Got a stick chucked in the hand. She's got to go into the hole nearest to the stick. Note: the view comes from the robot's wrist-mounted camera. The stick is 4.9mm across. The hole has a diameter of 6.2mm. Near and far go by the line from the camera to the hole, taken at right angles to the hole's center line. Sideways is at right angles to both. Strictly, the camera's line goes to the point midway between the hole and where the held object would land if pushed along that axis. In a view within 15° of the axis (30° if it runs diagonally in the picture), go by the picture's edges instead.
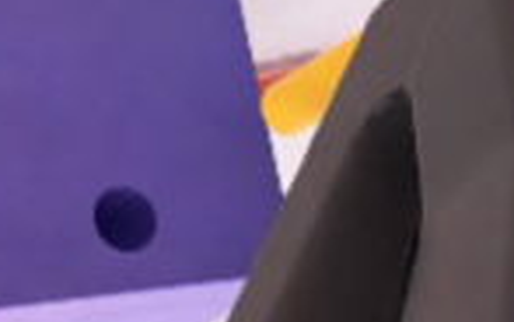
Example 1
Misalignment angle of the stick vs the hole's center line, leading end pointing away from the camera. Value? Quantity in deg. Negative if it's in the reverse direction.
+3
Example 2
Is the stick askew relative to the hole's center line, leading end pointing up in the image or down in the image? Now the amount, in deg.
Up, 2 deg
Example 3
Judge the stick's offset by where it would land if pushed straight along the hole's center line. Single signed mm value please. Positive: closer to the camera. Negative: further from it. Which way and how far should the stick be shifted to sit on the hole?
7.5
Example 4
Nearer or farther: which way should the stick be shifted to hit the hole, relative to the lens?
Nearer
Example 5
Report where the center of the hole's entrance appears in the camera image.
[125, 219]
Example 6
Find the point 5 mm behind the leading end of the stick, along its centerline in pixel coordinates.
[312, 94]
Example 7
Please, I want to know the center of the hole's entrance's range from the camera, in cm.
17.2 cm
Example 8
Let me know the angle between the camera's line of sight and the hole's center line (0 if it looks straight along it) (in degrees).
30 deg
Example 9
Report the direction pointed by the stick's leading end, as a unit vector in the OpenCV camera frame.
[-0.57, 0.31, 0.76]
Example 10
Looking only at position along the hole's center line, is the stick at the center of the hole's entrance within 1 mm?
No
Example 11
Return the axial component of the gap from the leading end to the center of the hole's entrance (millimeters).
18.6 mm
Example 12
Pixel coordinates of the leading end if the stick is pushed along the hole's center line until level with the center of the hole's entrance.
[185, 178]
